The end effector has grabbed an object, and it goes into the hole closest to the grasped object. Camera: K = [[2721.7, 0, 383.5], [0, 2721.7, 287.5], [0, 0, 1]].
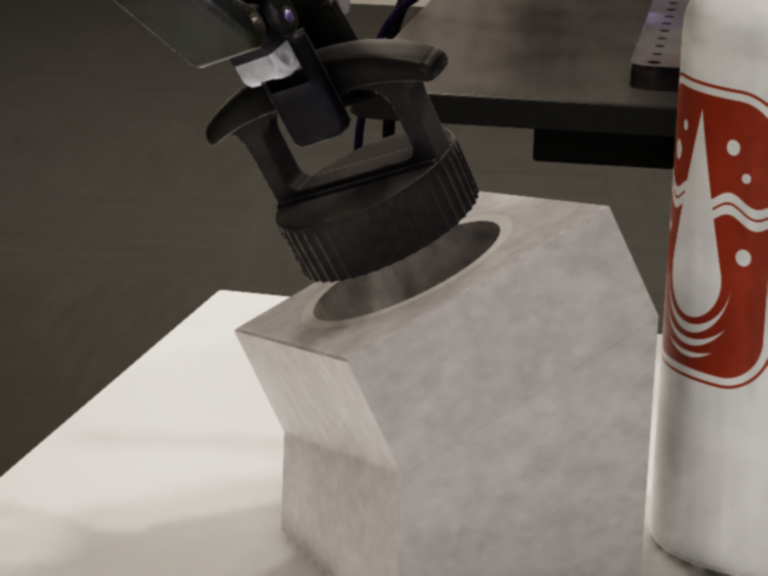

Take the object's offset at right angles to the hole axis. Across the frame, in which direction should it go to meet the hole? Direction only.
left
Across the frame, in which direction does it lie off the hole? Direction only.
right
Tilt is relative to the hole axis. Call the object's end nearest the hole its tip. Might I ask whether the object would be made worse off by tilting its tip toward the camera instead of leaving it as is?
No
